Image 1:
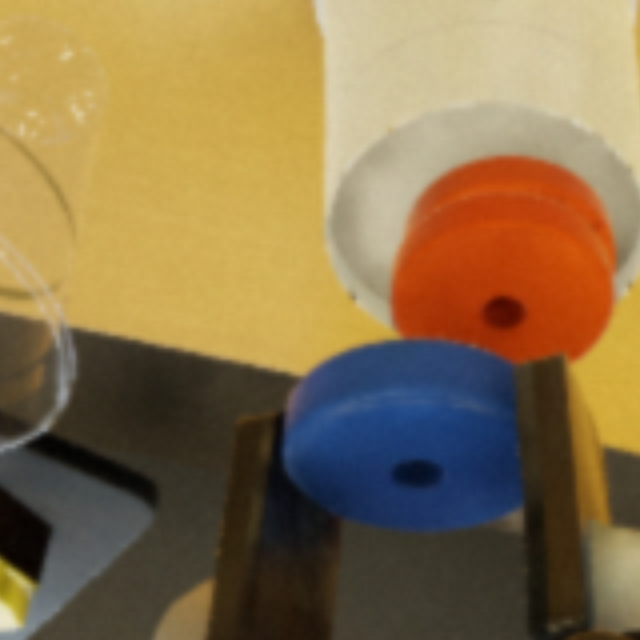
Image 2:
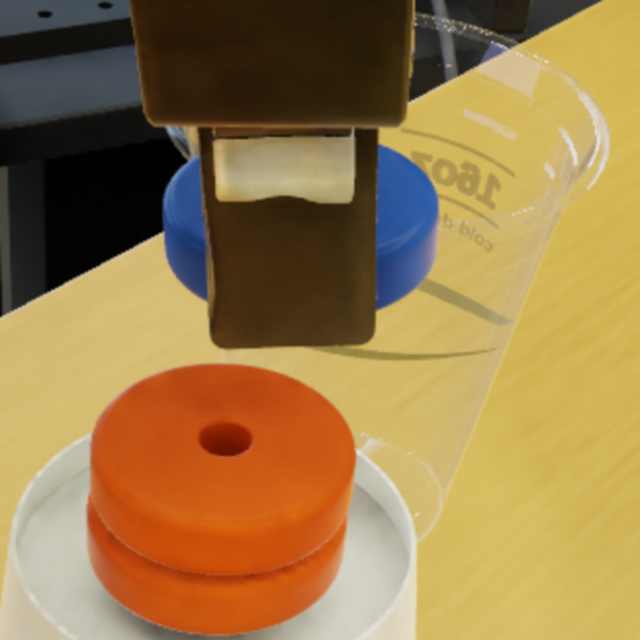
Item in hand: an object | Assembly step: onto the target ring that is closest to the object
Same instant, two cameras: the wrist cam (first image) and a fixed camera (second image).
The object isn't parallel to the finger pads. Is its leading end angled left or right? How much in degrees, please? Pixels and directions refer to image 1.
0 degrees
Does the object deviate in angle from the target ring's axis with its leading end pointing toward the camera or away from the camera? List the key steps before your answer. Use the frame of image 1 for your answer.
If it were straight, the object would be seen about 52° from end-on
It's seen about 56° from end-on
Its rear end leans 56 - 52 = 4° away from the camera, so its leading end points toward the camera
Answer: toward
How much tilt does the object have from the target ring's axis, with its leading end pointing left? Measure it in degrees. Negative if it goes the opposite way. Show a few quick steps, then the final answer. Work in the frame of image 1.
Leading end at (419, 415)
10 mm back along its center line: (417, 476)
If it were straight, that would be at (417, 472)
The difference has a component of 0.3 px right
At about 7.35 px/mm, that's 0.3 / 7.35 = 0.0 mm
Its rear end leans asin(0.0 / 10) = 0° that way
Answer: 0
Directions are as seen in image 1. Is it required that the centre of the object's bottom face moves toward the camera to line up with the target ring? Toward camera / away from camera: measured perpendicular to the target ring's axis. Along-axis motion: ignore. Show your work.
Image 1: leading end at (419, 415), target ring at (502, 314)
Image 2: leading end at (302, 253), target ring at (225, 437)
Let g be the gap along the axis, d the offset away from image 1's camera, and s the offset to the right in image 1
s ≈ -12.9 mm
In image 1 it looks 13.7 mm out along the axis: 0.71 g + 0.71 d + 0.05 s = 13.7
In image 2 it looks 8.9 mm across the axis (right is positive): -0.94 d - 0.33 s = 8.9
Solving: g = 25.1 mm, d = -4.9 mm
Answer: no
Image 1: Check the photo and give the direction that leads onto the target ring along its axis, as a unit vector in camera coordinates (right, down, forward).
[0.02, -0.82, 0.58]
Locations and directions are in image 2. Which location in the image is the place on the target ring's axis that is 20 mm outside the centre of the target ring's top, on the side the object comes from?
(233, 323)
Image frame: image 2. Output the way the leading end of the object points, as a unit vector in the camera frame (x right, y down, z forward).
[-0.05, 0.82, 0.58]
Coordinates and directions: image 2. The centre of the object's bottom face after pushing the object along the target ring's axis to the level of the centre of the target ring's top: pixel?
(289, 395)
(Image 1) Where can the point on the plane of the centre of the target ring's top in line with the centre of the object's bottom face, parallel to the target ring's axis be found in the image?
(423, 293)
